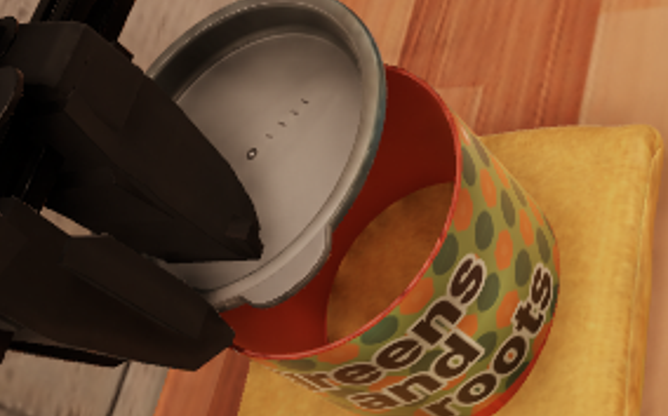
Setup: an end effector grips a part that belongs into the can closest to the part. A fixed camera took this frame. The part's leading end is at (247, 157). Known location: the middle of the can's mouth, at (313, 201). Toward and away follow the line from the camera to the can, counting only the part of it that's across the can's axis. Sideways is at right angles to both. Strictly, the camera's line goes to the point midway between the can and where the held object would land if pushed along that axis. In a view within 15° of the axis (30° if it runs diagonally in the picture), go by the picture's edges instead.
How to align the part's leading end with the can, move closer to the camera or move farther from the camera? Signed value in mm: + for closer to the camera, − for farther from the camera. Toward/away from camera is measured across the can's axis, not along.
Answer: 6.5
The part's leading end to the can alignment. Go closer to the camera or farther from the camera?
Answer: closer
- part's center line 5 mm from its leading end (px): (231, 145)
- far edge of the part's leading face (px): (176, 100)
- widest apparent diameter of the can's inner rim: 318 px
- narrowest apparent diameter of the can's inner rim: 227 px
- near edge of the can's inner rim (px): (413, 280)
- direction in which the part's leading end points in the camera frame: [0.49, 0.44, 0.75]
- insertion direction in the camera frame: [0.48, 0.47, 0.75]
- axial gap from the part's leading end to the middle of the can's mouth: 14.5 mm
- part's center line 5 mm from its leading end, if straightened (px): (231, 144)
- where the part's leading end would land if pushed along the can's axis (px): (291, 191)
